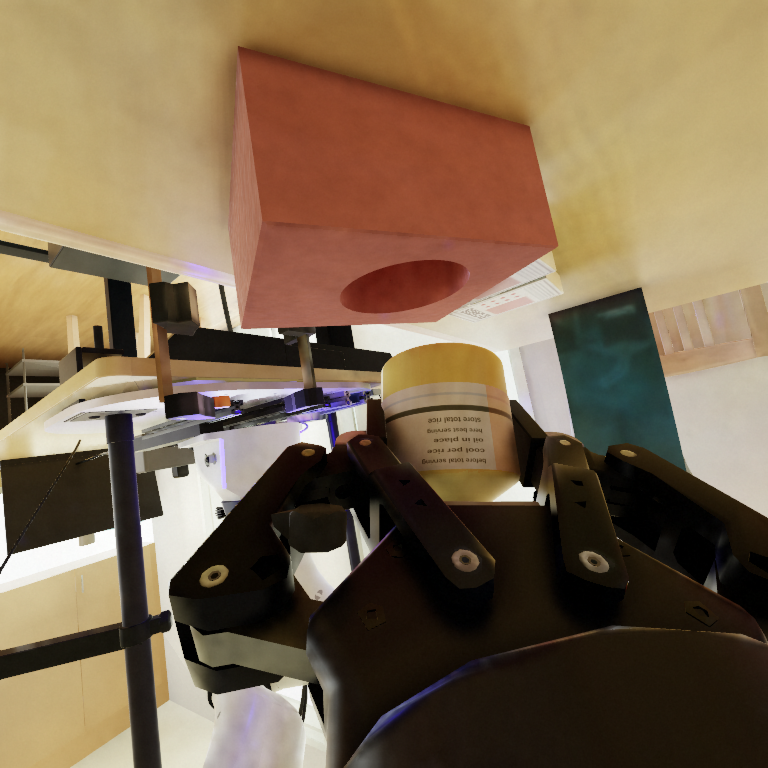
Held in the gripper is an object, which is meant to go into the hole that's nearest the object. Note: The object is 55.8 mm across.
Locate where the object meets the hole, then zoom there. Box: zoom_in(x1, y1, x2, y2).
zoom_in(250, 190, 640, 580)
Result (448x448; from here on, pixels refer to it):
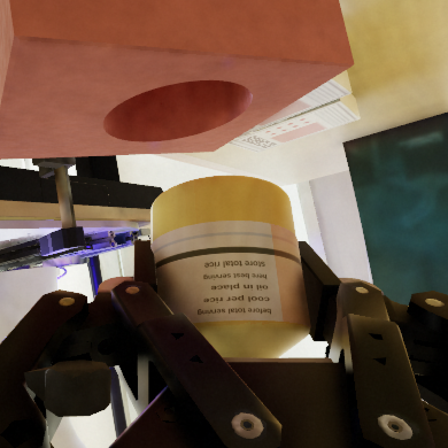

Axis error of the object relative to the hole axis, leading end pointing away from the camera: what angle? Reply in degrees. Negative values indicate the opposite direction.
17

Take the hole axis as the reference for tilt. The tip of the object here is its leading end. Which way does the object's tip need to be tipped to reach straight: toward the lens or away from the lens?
Toward the lens, by 17°.

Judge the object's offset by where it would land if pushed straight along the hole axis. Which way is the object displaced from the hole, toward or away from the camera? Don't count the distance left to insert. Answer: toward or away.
away

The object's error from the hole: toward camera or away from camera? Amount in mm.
Away from camera, 10.9 mm.

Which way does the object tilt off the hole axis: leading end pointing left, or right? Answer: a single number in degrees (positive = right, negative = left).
6

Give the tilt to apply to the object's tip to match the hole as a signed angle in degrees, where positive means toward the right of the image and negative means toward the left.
-6°

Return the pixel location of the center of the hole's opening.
[177, 115]

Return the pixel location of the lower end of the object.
[218, 204]

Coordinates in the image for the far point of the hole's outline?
[183, 137]

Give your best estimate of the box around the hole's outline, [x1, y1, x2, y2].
[103, 80, 252, 141]

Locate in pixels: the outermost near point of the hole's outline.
[168, 84]

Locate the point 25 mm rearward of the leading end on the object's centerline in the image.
[223, 263]

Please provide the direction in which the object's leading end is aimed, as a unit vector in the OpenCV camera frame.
[-0.01, -0.92, 0.39]

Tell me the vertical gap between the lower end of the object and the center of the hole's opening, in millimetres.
35.5 mm

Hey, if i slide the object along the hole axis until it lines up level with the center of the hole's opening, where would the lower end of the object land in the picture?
[202, 120]
